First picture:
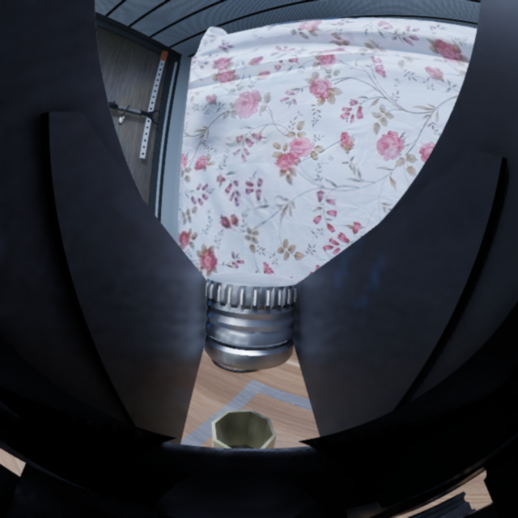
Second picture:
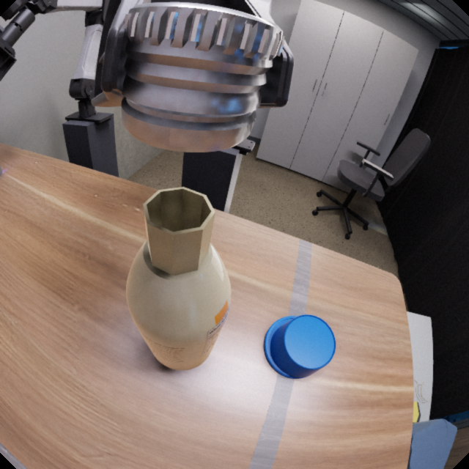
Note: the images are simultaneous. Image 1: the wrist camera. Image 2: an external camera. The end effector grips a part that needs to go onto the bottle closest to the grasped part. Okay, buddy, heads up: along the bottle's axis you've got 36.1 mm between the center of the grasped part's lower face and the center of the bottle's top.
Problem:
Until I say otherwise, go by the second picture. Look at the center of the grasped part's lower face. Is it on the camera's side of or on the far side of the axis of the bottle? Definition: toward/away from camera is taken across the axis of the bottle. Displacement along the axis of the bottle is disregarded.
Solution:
camera's side

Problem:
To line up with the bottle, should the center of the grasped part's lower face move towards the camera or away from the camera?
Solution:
away

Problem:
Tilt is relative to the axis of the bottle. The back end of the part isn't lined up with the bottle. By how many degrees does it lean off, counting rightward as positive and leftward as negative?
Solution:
+2°

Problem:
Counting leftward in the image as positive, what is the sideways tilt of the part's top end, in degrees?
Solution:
-2°

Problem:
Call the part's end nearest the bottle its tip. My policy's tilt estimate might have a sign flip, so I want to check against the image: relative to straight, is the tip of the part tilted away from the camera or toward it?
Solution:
The tip is tilted away from the camera.
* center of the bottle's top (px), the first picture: [243, 429]
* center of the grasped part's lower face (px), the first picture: [248, 351]
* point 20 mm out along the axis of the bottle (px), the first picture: [245, 395]
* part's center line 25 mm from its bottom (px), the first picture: [251, 287]
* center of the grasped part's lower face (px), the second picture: [187, 120]
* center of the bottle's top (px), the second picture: [178, 207]
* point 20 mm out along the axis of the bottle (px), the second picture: [181, 160]
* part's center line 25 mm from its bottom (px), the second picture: [205, 25]
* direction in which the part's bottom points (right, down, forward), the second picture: [-0.24, 0.59, 0.77]
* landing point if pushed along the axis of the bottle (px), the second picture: [179, 220]
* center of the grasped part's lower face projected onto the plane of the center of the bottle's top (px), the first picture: [243, 418]

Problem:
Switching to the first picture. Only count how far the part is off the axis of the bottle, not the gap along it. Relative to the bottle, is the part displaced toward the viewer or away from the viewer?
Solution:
Away from the viewer
